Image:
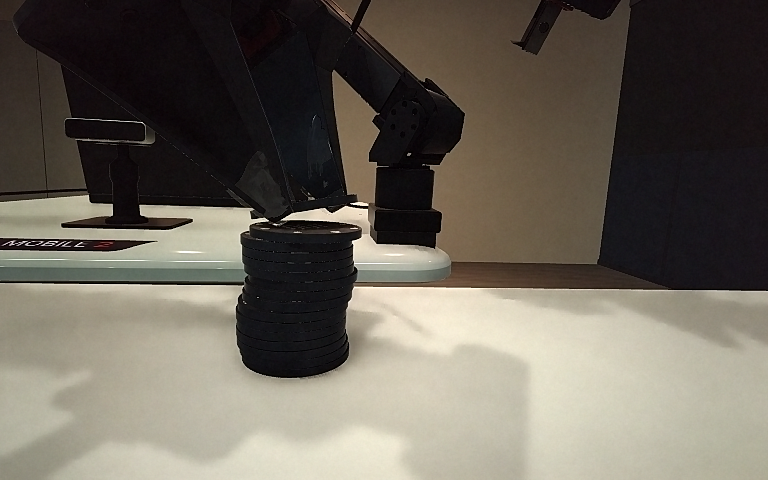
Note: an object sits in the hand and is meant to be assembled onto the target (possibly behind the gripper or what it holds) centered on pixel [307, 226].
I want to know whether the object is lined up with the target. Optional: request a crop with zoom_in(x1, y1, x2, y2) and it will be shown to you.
zoom_in(220, 120, 430, 330)
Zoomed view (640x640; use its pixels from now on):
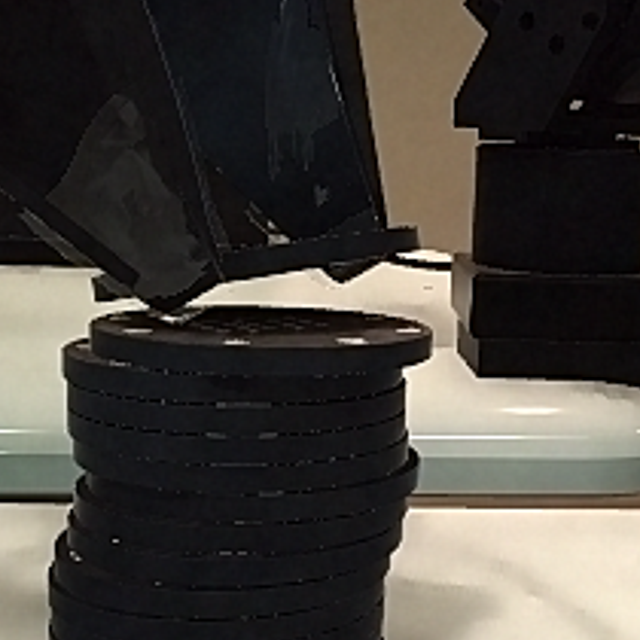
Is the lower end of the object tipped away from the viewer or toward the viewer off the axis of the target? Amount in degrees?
toward, 5°
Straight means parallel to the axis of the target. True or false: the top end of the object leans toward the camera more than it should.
False
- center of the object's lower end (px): (262, 276)
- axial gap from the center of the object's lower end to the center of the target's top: 4.9 mm
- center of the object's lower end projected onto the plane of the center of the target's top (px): (261, 317)
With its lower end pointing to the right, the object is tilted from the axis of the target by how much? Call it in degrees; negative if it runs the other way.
11
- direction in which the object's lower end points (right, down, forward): [0.16, 0.98, 0.10]
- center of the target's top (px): (265, 323)
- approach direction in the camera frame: [-0.05, 0.99, 0.15]
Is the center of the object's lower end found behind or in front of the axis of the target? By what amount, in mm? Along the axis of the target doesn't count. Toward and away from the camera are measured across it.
Unclear from this view: somewhere between 3.0 mm behind and 15.0 mm behind. A closer look or another angle would help.
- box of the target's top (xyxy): [88, 305, 433, 347]
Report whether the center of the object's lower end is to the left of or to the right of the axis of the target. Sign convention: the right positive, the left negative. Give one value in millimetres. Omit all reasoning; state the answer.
-0.5
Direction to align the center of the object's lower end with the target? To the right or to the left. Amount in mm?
right, 0.5 mm
